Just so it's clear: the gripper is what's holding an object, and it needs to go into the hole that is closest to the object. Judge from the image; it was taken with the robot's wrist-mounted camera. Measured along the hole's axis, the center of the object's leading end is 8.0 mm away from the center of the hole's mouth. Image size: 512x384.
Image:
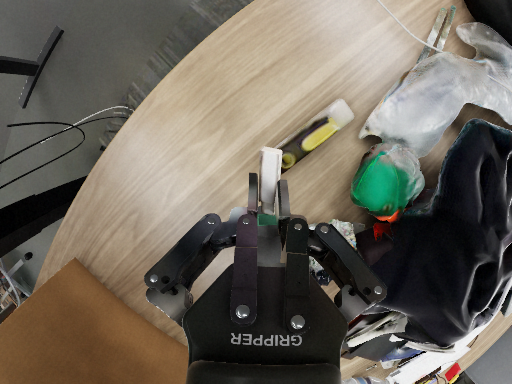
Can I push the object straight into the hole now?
Not yet. Tilt the object's back end 2° left, pivoting on its leading end. Twist it 24° counterclockwise, as seen from its back end. Then guide it straight in.

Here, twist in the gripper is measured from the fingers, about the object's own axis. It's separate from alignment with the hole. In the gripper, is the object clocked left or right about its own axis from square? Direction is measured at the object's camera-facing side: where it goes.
Left

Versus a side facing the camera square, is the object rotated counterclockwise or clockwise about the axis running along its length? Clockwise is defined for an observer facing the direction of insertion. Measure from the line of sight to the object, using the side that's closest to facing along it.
Clockwise

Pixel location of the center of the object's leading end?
(268, 212)

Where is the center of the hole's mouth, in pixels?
(269, 219)

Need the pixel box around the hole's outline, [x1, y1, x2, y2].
[258, 214, 281, 224]

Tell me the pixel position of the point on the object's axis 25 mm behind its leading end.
(269, 188)

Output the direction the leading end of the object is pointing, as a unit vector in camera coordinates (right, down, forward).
[-0.01, 0.78, 0.63]

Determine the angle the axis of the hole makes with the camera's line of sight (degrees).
45

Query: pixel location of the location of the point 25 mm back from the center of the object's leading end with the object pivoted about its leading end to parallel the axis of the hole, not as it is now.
(268, 188)

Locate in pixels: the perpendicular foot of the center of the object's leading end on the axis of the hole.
(270, 212)

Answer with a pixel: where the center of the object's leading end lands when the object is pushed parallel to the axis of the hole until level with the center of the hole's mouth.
(268, 219)
